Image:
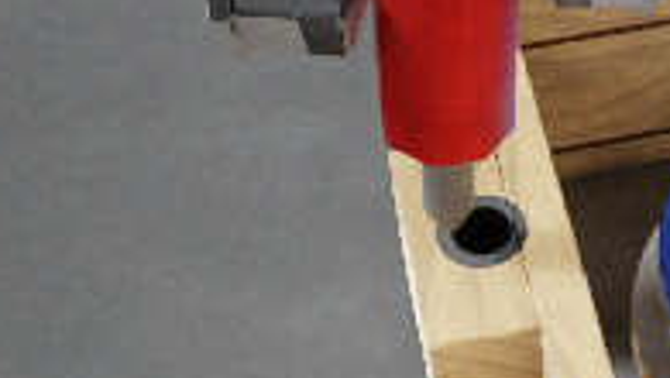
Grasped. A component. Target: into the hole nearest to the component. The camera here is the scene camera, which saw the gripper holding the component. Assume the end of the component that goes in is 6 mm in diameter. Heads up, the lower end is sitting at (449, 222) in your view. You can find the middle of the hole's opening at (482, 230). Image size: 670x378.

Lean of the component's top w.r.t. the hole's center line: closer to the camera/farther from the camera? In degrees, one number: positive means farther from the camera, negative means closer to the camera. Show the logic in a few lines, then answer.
If it were straight, the component would be seen about 38° from end-on
It's seen about 39° from end-on
Its top leans 39 - 38 = 1° farther from the camera, so its lower end points closer to the camera
=> +1
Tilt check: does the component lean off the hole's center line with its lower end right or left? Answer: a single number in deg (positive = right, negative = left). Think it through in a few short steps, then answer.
Lower end at (449, 222)
30 mm back along its center line: (445, 40)
If it were straight, that would be at (426, 45)
The difference has a component of 19.5 px right
At about 9.74 px/mm, that's 19.5 / 9.74 = 2.0 mm
Its top leans asin(2.0 / 30) = 4° that way, so its lower end points left
=> -4
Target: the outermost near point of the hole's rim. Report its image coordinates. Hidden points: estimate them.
(485, 255)
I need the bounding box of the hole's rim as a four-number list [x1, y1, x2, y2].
[451, 206, 512, 255]
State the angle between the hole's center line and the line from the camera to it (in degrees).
38°
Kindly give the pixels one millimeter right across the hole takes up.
8.5
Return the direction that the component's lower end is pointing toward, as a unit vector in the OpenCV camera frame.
[-0.10, 0.67, 0.74]
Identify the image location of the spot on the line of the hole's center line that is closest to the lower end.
(480, 214)
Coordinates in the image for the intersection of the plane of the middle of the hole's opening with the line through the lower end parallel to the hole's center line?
(451, 238)
